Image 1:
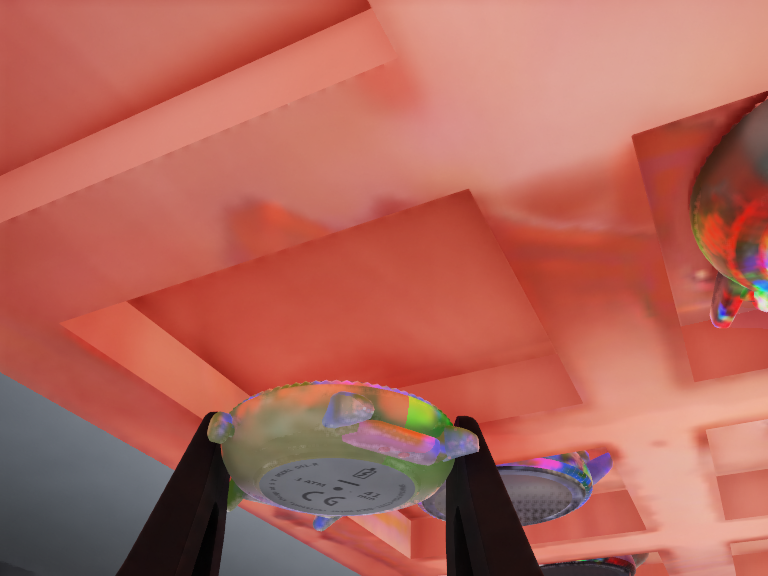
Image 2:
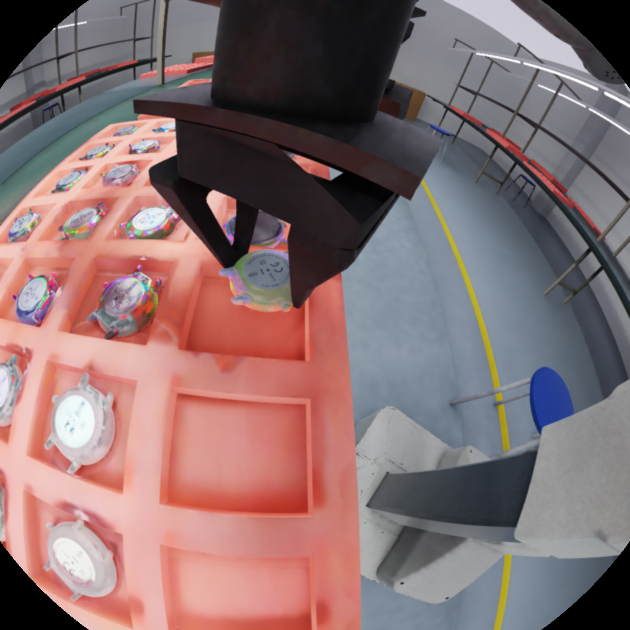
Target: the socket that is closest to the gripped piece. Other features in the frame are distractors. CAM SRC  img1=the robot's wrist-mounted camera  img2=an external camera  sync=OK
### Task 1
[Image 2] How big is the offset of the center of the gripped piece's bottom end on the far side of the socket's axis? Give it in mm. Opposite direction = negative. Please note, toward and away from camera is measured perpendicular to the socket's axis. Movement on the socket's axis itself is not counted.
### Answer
16

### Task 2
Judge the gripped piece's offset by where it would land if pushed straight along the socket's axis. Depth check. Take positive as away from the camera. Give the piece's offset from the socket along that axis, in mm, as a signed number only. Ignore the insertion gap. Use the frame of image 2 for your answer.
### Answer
+16

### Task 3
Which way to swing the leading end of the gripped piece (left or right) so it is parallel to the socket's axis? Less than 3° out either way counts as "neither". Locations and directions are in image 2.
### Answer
neither

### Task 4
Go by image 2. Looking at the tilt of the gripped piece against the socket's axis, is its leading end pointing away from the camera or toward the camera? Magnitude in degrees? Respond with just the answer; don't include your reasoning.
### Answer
toward, 1°
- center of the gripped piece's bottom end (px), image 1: [340, 431]
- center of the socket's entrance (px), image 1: [340, 365]
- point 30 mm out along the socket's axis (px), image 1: [327, 551]
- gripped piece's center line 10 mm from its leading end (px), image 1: [337, 483]
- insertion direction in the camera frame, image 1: [0.02, -0.79, 0.61]
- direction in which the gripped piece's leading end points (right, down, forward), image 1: [0.00, -0.80, 0.61]
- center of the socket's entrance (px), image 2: [248, 307]
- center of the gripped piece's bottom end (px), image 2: [267, 282]
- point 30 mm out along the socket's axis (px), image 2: [249, 271]
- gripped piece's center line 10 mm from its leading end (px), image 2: [268, 271]
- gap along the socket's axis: 3 mm
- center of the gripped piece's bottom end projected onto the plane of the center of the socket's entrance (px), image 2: [266, 286]
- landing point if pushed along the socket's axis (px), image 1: [341, 416]

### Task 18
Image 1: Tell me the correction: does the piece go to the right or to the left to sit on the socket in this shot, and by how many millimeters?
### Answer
To the left, 1 millimeter

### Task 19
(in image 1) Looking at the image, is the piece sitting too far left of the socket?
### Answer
No
